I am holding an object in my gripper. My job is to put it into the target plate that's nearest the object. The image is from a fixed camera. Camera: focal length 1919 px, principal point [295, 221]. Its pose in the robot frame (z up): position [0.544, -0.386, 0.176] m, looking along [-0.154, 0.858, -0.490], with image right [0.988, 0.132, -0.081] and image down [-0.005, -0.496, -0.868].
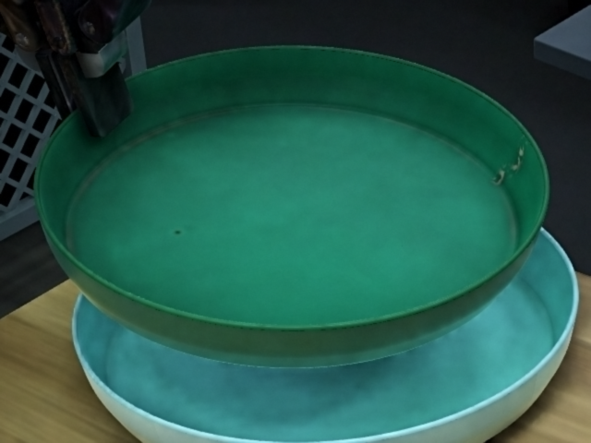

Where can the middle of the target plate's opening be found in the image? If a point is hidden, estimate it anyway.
[323, 294]
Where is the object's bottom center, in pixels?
[291, 225]
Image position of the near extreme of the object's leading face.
[301, 371]
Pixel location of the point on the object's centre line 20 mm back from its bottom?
[291, 179]
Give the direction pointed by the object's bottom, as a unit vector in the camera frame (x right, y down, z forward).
[-0.01, 0.83, 0.56]
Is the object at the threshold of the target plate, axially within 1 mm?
no
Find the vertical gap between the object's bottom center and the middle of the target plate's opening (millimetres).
24.2 mm
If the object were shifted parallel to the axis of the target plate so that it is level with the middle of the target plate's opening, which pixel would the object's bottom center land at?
[296, 282]
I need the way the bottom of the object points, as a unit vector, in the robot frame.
[-0.10, 0.07, -0.99]
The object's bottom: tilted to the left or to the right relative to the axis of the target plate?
left
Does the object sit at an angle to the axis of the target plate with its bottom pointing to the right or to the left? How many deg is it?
left, 5°
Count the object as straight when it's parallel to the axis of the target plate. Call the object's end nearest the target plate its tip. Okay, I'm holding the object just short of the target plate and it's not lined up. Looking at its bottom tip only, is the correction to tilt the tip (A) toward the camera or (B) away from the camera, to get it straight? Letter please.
A
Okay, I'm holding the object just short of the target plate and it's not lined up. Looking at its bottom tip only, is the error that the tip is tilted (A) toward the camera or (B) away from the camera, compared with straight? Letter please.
B
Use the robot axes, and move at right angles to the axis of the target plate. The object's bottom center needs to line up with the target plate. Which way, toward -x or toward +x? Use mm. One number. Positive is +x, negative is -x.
10.8
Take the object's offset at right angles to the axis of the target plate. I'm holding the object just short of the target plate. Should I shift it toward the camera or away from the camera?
I should shift it toward the camera.
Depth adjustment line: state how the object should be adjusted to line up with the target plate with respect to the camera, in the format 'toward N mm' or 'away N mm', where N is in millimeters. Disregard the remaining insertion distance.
toward 9.5 mm
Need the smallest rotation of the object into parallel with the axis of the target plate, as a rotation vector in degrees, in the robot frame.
[-4, -6, 0]
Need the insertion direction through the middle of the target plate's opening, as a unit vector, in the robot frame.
[0.00, 0.00, -1.00]
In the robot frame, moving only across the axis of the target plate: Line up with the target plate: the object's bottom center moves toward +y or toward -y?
-y
